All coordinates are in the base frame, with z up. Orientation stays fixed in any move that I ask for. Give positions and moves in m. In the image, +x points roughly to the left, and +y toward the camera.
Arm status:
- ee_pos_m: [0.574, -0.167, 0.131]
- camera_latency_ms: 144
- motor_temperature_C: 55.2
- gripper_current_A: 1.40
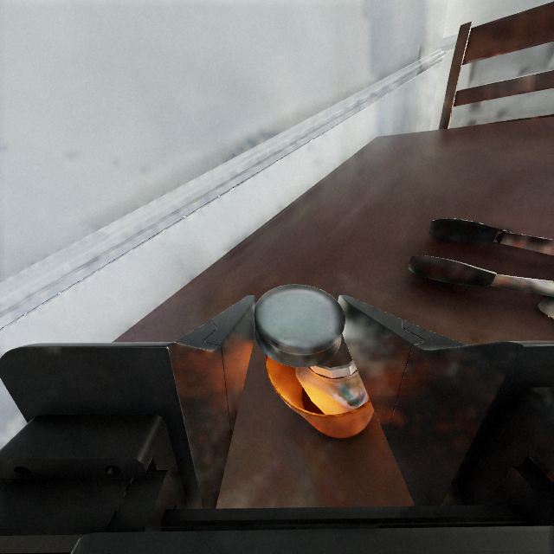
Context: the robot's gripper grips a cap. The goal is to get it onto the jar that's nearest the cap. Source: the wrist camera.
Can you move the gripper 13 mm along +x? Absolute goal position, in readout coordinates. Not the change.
[0.587, -0.167, 0.131]
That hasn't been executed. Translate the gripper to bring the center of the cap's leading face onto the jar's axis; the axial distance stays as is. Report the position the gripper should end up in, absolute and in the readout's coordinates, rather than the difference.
[0.559, -0.170, 0.131]
